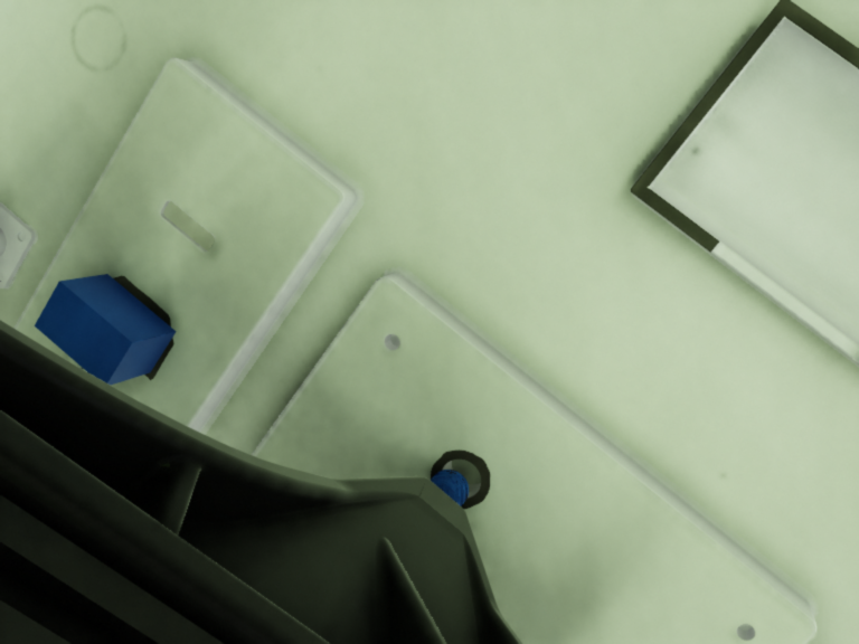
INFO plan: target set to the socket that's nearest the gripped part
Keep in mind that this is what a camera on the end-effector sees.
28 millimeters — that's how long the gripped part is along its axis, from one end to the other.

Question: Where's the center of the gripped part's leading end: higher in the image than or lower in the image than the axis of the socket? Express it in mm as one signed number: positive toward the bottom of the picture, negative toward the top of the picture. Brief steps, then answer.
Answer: Leading end at [449, 488], socket at [460, 479]
Gap along the axis ≈ 1.1 mm
Pushed straight in, it lands at [451, 486]
Its miss has a component of 7.7 px toward the bottom of the picture
Scale that way ≈ 4.59 px/mm
Offset = 7.7 / 4.59 = 1.7 mm
=> 1.7
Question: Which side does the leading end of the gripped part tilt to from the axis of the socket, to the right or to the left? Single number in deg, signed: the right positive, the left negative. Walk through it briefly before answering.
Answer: Leading end at [449, 488]
10 mm back along its center line: [436, 504]
If it were straight, that would be at [437, 504]
The difference has a component of 0.8 px to the left
At about 4.92 px/mm, that's 0.8 / 4.92 = 0.2 mm
Its rear end leans asin(0.2 / 10) = 1° that way, so its leading end points to the right
=> 1
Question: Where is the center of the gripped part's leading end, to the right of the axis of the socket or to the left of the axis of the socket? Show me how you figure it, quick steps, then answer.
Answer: Leading end at [449, 488], socket at [460, 479]
Gap along the axis ≈ 1.1 mm
Pushed straight in, it lands at [451, 486]
Its miss has a component of 9.5 px to the left
Scale that way ≈ 4.67 px/mm
Offset = 9.5 / 4.67 = 2.0 mm
=> Left
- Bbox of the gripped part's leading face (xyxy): [430, 468, 469, 507]
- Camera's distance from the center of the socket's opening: 18.1 cm
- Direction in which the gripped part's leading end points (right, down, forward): [0.29, -0.13, 0.95]
